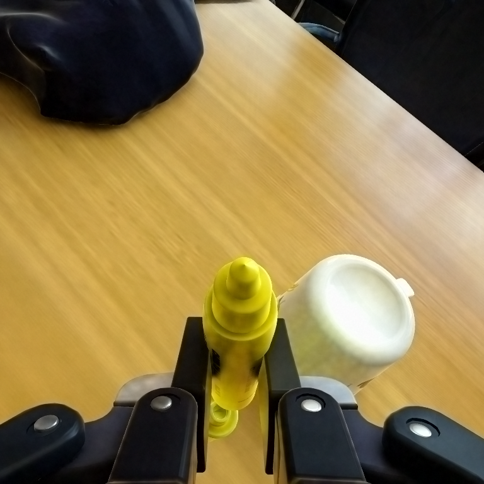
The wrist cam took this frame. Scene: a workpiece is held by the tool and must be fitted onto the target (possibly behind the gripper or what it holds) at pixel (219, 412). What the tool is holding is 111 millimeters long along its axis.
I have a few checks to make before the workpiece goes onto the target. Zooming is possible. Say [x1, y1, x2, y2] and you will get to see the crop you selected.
[180, 350, 280, 450]
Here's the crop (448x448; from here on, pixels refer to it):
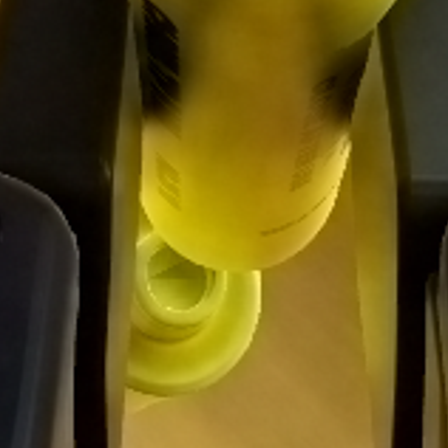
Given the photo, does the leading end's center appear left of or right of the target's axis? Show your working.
Leading end at (237, 167), target at (175, 279)
Gap along the axis ≈ 10.4 mm
Pushed straight on, it lands at (207, 196)
Its miss has a component of 30.2 px right
Scale that way ≈ 10.45 px/mm
Offset = 30.2 / 10.45 = 2.9 mm
Answer: Right
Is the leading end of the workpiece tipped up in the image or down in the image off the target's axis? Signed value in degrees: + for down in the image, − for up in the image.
-5
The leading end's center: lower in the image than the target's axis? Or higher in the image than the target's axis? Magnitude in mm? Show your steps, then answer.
Leading end at (237, 167), target at (175, 279)
Gap along the axis ≈ 10.4 mm
Pushed straight on, it lands at (207, 196)
Its miss has a component of 85.3 px up in the image
Scale that way ≈ 11.17 px/mm
Offset = 85.3 / 11.17 = 7.6 mm
Answer: 7.6 mm higher
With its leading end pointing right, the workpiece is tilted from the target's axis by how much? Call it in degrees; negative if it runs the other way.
15
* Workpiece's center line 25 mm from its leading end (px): (243, 105)
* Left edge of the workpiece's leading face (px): (136, 163)
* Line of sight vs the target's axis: 18°
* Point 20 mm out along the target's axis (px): (234, 227)
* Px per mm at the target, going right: 10.6
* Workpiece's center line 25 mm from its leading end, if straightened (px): (323, 84)
